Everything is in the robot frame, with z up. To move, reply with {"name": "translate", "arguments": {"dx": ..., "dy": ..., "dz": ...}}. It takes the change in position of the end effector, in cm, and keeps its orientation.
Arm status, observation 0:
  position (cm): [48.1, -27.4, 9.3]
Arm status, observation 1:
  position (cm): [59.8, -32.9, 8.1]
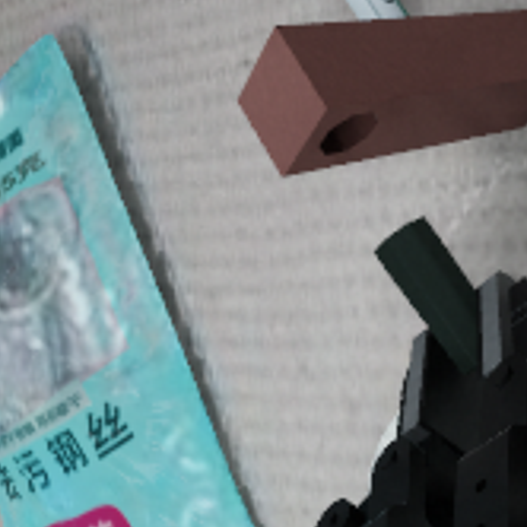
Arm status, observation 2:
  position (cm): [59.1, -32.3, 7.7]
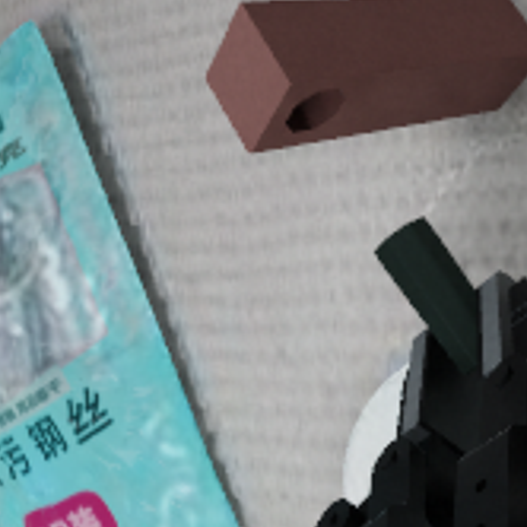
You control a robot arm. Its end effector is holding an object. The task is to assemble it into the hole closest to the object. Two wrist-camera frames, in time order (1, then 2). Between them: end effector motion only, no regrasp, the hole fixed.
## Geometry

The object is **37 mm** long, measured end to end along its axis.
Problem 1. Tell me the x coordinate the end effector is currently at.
59.1 cm
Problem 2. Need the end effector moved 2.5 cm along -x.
{"name": "translate", "arguments": {"dx": -2.5, "dy": 0.0, "dz": 0.0}}
